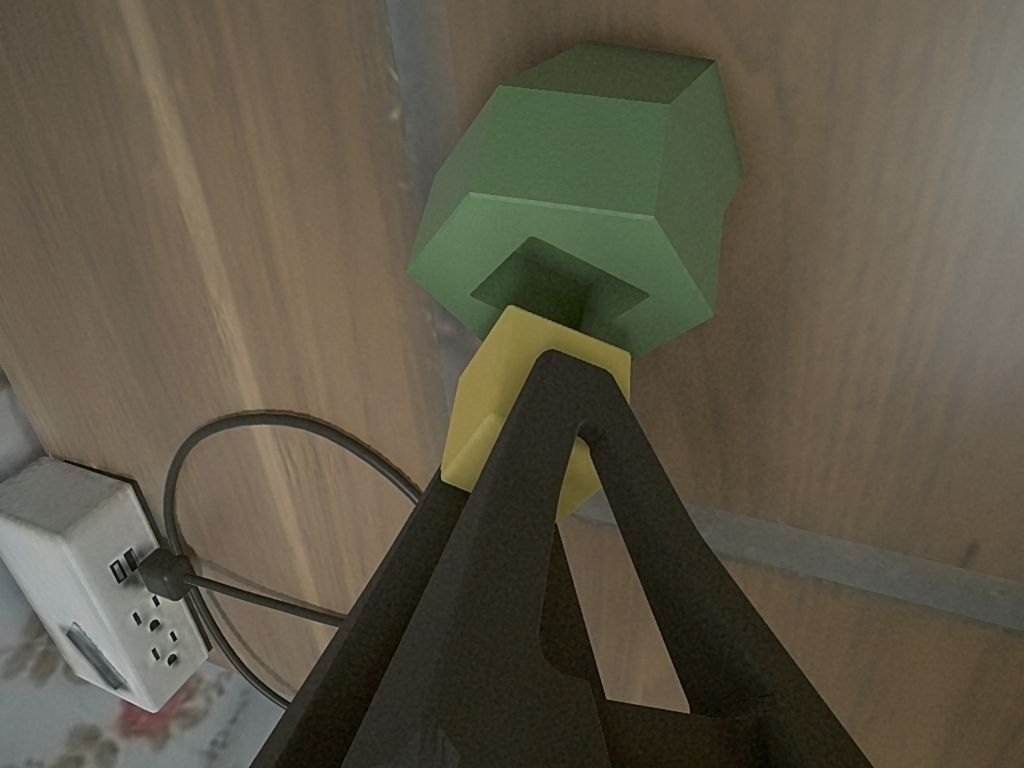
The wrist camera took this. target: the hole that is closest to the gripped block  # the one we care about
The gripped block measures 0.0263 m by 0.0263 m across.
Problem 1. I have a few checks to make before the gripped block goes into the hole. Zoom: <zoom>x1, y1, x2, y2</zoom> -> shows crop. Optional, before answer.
<zoom>450, 170, 750, 470</zoom>
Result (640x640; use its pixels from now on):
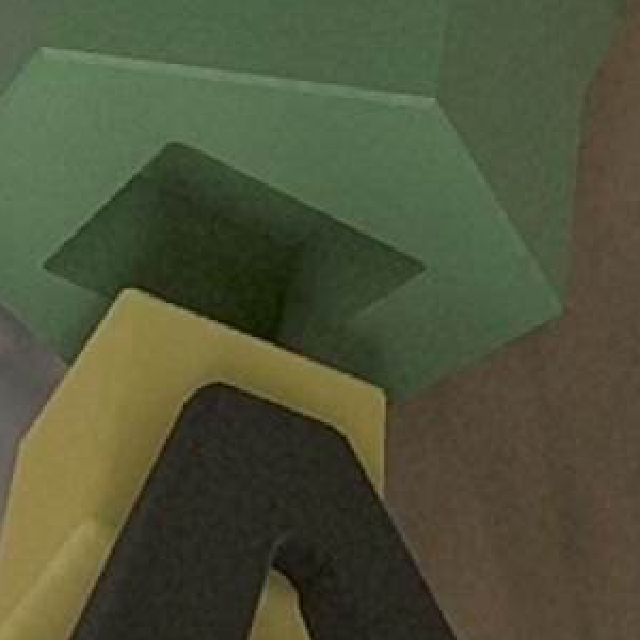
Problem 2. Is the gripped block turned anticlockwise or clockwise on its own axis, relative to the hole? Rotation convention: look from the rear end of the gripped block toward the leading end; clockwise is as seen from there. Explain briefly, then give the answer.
Across its leading end, its midline runs from x=68, y=366 to x=318, y=462
Matched to the hole, that would run from x=74, y=358 to x=310, y=469
So it's rolled about 6° anticlockwise
Final answer: Anticlockwise
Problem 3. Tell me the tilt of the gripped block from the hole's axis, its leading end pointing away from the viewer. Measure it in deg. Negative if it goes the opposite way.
12
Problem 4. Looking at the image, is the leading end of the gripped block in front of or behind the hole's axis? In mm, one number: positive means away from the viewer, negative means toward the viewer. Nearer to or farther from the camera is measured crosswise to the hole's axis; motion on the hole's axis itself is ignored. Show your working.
Leading end at x=196, y=415, hole at x=226, y=267
Gap along the axis ≈ 14.2 mm
Pushed straight in, it lands at x=220, y=289
Its miss has a component of 22.7 px away from the viewer
Scale that way ≈ 5.52 px/mm
Offset = 22.7 / 5.52 = 4.1 mm
Final answer: 4.1
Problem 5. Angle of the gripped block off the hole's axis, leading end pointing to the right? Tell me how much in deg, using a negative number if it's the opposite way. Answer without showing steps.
-3
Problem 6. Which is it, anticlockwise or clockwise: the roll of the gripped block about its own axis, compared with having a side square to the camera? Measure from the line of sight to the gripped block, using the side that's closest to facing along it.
Clockwise
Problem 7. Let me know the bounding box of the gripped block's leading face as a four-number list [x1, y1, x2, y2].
[18, 279, 390, 529]
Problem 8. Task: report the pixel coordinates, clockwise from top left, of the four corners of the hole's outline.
x=39, y=267, x=173, y=138, x=430, y=266, x=269, y=371
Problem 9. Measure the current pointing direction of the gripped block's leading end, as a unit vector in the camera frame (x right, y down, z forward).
[0.12, -0.78, 0.61]
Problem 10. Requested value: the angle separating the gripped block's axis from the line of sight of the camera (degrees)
50
